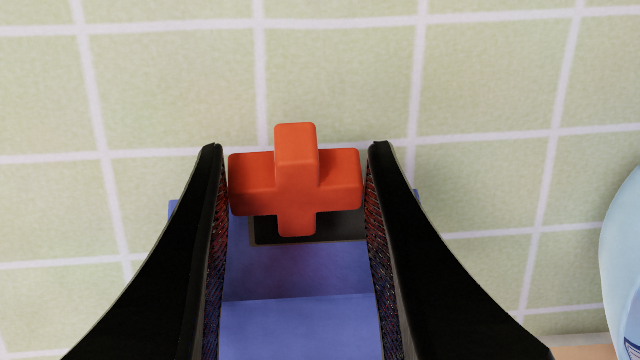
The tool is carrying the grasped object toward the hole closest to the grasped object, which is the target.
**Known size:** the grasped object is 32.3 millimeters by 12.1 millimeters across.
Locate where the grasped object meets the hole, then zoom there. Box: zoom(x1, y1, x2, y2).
zoom(170, 0, 480, 310)
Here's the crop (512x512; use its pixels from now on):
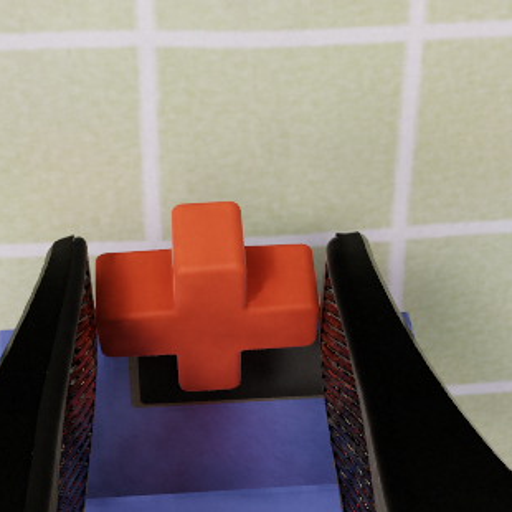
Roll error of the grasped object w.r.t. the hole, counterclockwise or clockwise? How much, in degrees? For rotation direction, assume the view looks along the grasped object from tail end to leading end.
Clockwise, 1 degree
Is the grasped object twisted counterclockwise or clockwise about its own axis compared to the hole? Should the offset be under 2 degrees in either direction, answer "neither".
neither
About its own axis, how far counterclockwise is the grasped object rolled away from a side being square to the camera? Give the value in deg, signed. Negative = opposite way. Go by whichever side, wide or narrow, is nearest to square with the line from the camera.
3
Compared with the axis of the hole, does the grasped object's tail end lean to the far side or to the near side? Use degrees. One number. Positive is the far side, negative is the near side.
-8
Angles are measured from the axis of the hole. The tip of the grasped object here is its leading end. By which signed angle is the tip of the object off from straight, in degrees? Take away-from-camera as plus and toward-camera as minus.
+8°
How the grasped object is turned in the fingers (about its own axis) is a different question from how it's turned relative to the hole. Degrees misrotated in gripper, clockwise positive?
-2°
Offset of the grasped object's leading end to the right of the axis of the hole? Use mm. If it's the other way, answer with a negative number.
-5.5
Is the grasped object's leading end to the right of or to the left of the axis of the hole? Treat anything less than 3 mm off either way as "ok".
Left
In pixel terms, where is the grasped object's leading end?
(208, 360)
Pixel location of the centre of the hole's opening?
(241, 367)
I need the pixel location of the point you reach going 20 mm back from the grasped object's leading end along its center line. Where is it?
(208, 288)
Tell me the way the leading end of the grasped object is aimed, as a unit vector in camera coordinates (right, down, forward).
[-0.03, 0.57, 0.82]
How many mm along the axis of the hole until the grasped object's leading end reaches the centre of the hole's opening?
1.4 mm
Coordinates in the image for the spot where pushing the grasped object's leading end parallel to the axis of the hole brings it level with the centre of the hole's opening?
(207, 365)
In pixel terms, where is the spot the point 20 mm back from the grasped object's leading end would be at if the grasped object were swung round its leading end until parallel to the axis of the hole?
(211, 274)
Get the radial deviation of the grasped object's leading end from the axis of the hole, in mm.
5.5 mm
